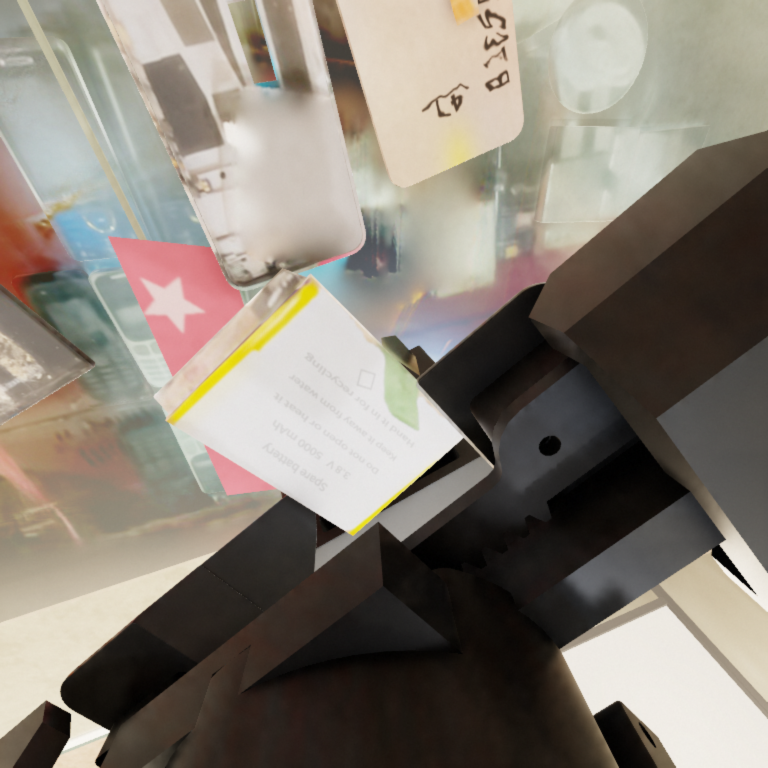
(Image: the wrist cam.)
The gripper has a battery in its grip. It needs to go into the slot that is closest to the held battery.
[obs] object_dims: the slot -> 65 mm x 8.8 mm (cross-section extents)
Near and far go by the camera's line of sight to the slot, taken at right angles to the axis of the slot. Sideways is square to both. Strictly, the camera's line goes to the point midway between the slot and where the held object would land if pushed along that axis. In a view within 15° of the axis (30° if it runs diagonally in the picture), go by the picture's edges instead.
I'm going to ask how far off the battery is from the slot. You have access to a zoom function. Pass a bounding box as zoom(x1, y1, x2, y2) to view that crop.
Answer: zoom(220, 190, 660, 630)
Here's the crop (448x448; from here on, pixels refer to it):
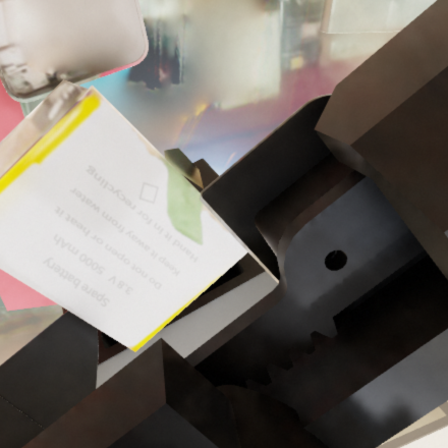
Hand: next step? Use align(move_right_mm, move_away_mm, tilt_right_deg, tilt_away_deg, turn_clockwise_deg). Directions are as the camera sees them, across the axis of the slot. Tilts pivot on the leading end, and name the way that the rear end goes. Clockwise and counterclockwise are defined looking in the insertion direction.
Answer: align(-7.5, 12.2, 18, -8, -1)
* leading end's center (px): (192, 299)
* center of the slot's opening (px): (172, 302)
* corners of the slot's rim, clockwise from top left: (100, 333), (235, 258), (245, 271), (104, 350)
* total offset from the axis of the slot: 14.3 mm
